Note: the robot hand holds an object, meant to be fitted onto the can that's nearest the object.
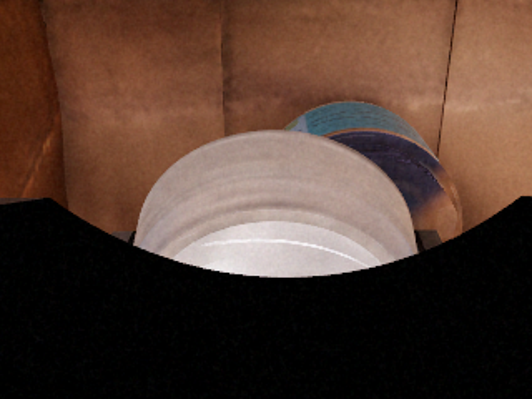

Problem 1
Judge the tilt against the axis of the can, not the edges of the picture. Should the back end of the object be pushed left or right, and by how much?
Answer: Right, 3.4°
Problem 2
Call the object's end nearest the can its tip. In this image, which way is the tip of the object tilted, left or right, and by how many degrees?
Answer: Right, 3.4 degrees
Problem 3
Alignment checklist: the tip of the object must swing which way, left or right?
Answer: left
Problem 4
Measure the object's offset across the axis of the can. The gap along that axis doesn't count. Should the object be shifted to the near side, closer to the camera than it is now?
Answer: No
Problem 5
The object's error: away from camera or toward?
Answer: Toward the camera.
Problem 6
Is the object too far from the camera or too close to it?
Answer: Too close to the camera, by 20.5 mm.
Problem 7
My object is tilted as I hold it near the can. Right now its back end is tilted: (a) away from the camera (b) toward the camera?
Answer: a
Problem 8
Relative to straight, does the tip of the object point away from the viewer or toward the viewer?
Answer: toward
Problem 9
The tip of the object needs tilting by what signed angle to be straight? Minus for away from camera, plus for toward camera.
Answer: -14.2°
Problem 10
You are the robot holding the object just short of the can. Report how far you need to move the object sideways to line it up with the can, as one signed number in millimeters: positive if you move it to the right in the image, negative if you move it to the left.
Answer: +25.0 mm
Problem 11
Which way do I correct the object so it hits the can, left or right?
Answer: right
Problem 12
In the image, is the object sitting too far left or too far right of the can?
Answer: Left
